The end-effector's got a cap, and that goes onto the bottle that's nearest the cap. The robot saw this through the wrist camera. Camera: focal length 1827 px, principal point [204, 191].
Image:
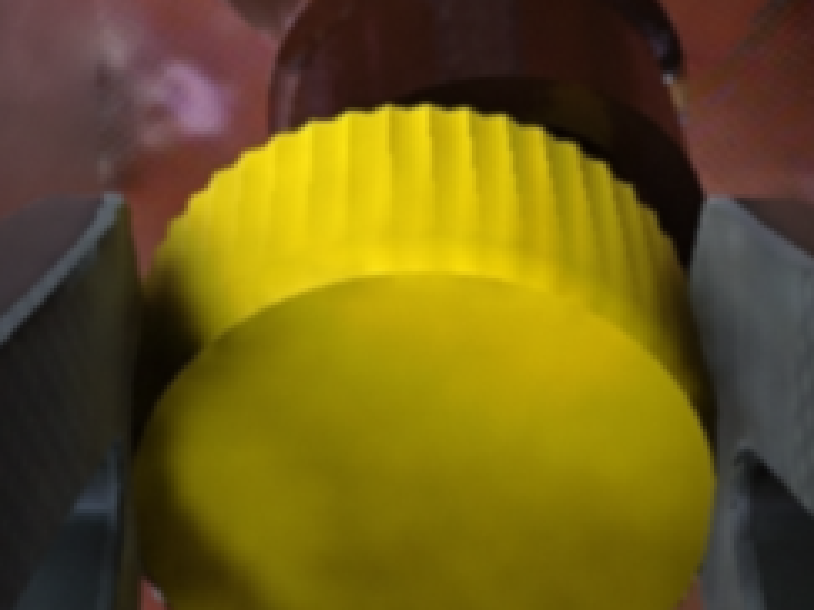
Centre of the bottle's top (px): [492, 247]
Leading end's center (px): [410, 347]
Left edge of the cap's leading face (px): [138, 369]
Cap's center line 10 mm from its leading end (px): [416, 461]
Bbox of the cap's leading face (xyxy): [134, 103, 691, 556]
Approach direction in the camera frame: [0.04, -0.63, 0.77]
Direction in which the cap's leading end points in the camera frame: [0.07, -0.52, 0.85]
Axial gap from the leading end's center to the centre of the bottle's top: 8.5 mm
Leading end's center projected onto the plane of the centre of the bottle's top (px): [403, 248]

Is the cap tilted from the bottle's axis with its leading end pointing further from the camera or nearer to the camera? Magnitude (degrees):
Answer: Further, 8.5°
